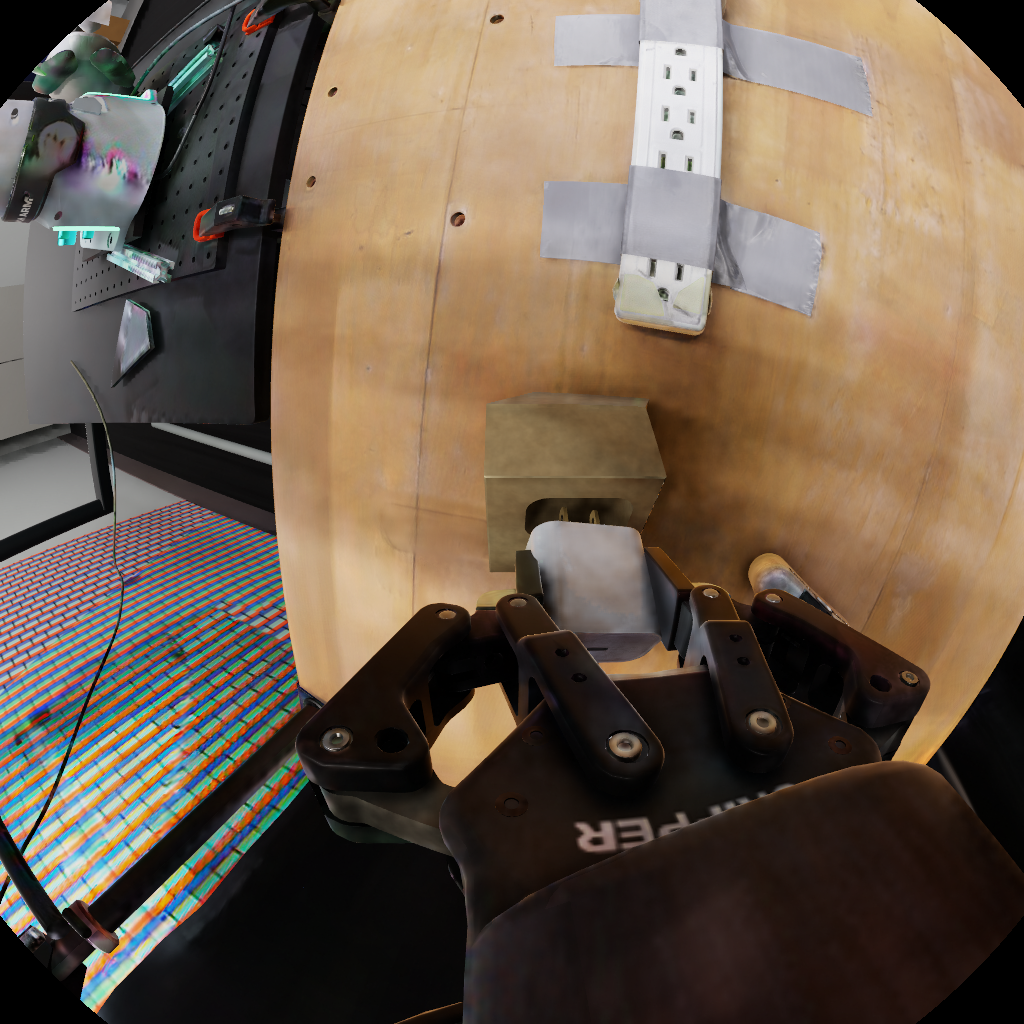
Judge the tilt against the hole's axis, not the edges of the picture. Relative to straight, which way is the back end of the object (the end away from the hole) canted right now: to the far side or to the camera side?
Camera side
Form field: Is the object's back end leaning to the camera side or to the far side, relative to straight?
The back end leans 3° to the camera side.
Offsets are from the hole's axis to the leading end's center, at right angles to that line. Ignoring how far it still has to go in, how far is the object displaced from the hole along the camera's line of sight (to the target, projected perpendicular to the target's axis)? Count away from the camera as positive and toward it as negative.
-6 mm
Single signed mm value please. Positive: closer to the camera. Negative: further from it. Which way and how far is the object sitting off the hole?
6
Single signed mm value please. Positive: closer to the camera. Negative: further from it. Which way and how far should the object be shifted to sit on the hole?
-6
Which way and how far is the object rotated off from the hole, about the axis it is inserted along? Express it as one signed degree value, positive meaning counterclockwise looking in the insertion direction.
-9°
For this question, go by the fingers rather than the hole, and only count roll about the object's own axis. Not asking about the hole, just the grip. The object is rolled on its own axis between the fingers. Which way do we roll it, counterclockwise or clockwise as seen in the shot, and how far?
Counterclockwise, 9°
